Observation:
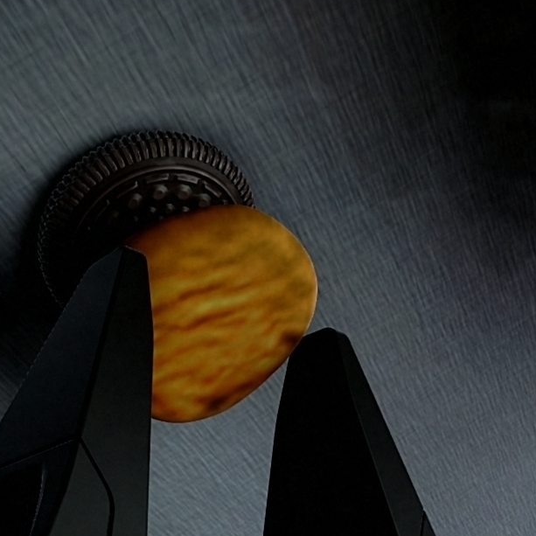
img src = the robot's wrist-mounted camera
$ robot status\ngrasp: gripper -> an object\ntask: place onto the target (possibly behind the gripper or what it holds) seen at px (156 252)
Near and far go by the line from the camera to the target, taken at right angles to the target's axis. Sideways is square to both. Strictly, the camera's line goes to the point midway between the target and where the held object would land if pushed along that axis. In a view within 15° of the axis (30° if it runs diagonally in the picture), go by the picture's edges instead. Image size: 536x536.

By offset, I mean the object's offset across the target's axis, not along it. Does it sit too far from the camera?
Yes.

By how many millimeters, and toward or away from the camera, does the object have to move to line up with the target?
3 mm toward the camera.

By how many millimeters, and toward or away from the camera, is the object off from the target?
3 mm away from the camera.
